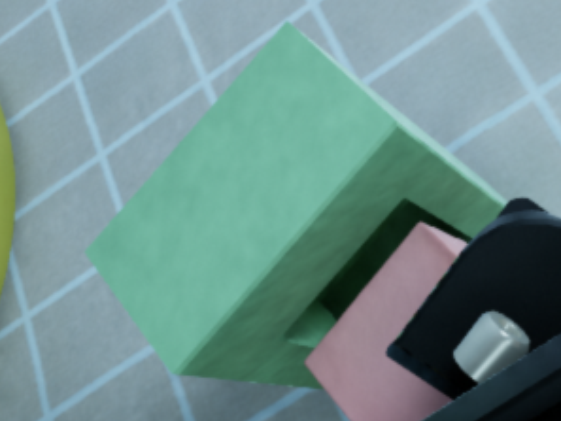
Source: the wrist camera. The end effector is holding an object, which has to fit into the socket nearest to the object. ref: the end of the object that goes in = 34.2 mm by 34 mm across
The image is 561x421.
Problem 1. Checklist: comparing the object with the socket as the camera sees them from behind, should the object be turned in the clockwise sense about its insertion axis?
Yes
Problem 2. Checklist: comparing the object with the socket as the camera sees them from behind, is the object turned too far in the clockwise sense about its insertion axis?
No
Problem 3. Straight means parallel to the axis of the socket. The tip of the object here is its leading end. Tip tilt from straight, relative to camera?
2° away from the camera.
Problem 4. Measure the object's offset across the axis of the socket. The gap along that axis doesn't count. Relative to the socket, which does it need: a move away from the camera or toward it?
away
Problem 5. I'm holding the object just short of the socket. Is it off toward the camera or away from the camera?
It's off toward the camera.
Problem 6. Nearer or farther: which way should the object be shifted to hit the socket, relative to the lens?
Farther
